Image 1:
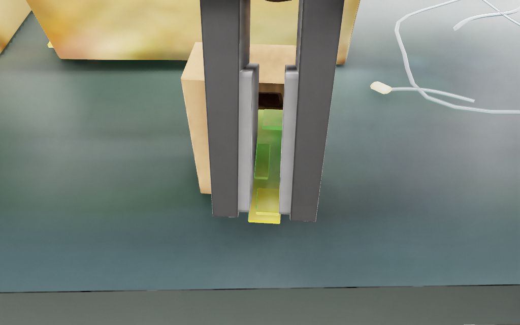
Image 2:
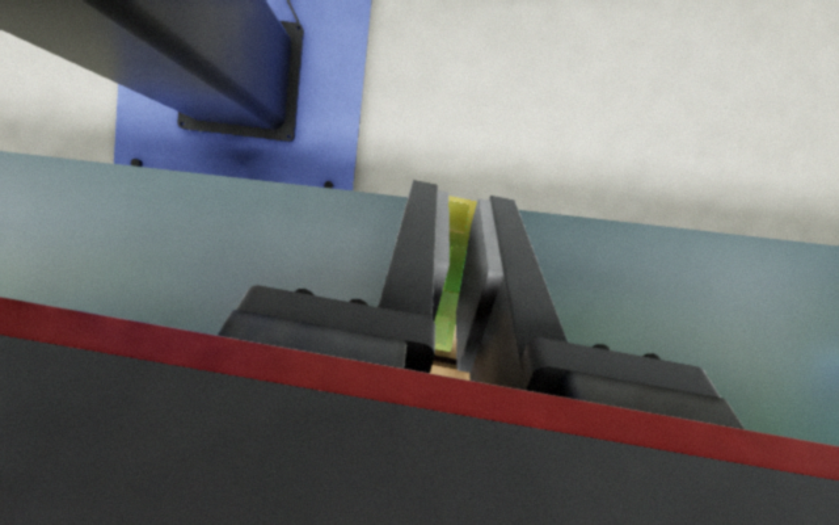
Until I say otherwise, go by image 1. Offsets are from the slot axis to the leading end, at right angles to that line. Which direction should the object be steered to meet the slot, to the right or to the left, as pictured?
It should be steered to the left.
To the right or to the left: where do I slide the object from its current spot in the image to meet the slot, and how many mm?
To the left, 2.7 mm
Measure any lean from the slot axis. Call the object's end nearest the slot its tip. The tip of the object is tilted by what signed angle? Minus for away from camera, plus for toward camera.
+12°
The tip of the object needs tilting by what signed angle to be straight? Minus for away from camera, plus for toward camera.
-12°
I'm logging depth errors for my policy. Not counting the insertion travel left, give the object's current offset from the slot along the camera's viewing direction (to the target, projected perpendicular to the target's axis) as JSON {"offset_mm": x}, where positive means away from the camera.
{"offset_mm": 2.5}
